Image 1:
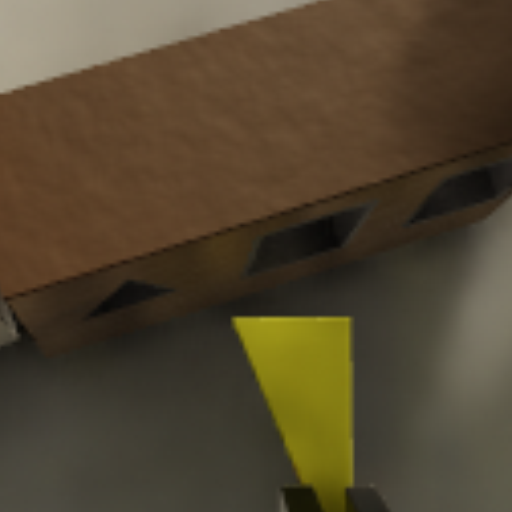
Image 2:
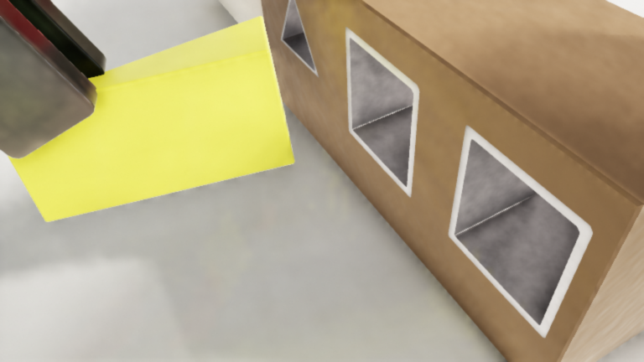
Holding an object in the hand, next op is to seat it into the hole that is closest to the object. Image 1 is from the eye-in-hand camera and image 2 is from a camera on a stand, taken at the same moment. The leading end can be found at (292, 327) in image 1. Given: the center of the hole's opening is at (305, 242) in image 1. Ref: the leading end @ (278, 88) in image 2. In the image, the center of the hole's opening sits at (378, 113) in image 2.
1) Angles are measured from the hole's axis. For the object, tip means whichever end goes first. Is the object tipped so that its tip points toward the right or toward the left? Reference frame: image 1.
Its tip points toward the right.
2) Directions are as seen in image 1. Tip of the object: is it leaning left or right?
Right.
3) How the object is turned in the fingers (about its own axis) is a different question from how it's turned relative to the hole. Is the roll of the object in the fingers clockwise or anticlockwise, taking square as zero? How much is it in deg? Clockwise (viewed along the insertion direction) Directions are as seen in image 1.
Anticlockwise, 8°
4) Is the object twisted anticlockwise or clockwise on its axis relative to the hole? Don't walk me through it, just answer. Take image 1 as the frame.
Anticlockwise
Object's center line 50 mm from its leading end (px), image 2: (72, 133)
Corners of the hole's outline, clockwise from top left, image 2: (349, 36), (413, 90), (406, 187), (352, 130)
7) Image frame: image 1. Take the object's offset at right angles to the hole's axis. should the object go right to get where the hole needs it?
yes
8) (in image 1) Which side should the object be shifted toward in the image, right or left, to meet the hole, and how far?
Right, 9.4 mm
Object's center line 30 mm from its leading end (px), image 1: (291, 456)
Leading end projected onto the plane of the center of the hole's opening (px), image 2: (352, 61)
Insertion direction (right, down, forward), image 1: [-0.32, -0.95, 0.05]
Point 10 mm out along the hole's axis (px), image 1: (318, 280)
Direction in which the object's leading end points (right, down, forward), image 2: [0.98, -0.22, 0.03]
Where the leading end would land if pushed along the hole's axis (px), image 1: (263, 244)
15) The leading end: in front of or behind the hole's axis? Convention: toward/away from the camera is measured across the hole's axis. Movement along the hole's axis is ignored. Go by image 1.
In front
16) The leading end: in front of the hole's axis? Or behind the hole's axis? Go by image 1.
In front
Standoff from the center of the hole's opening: 20.7 mm
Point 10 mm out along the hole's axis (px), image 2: (343, 127)
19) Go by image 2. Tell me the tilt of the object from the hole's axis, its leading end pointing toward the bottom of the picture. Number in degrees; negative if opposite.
8
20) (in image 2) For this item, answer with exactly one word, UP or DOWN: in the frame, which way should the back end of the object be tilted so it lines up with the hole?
DOWN
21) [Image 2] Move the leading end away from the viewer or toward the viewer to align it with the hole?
Toward
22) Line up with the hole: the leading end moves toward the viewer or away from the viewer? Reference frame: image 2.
Toward
